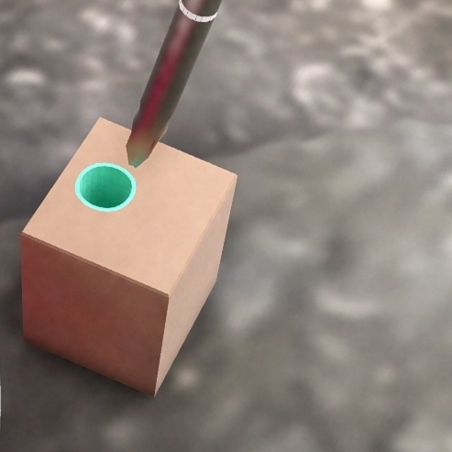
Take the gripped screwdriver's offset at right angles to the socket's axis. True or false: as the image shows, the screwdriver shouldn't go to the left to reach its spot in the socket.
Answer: False
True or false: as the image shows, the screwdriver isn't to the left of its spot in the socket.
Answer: True
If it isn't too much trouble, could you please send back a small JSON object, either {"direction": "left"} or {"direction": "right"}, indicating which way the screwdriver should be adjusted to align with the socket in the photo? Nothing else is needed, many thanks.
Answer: {"direction": "left"}
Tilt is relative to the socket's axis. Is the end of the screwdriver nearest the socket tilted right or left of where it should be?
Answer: left
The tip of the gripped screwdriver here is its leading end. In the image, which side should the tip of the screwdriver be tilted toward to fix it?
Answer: Right
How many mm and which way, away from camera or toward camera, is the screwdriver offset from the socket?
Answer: 1.5 mm toward the camera.
